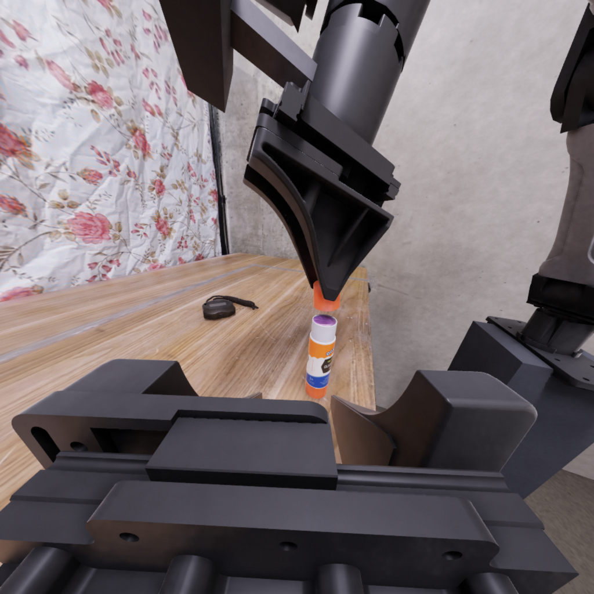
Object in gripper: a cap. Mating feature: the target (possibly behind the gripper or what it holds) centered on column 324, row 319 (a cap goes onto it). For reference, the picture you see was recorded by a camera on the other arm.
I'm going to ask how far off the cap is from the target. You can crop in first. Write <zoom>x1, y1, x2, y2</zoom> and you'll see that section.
<zoom>280, 260, 380, 360</zoom>
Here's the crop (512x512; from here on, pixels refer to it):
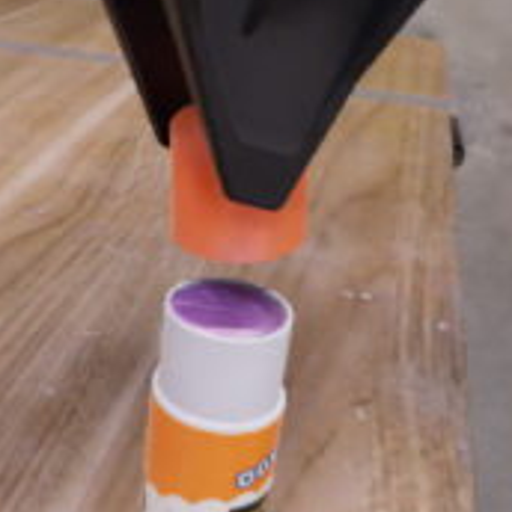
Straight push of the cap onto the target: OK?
Not yet. Tilt the cap's top 6 deg right and 3 deg away from the camera, pivoting on its bottom. Move the cap 14 mm towards the camera. Then guide it straight on.
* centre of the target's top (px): (228, 306)
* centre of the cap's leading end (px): (238, 230)
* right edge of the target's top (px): (293, 315)
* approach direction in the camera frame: [-0.05, 0.92, 0.39]
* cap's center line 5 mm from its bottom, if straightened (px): (240, 208)
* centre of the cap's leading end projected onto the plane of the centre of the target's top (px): (232, 273)
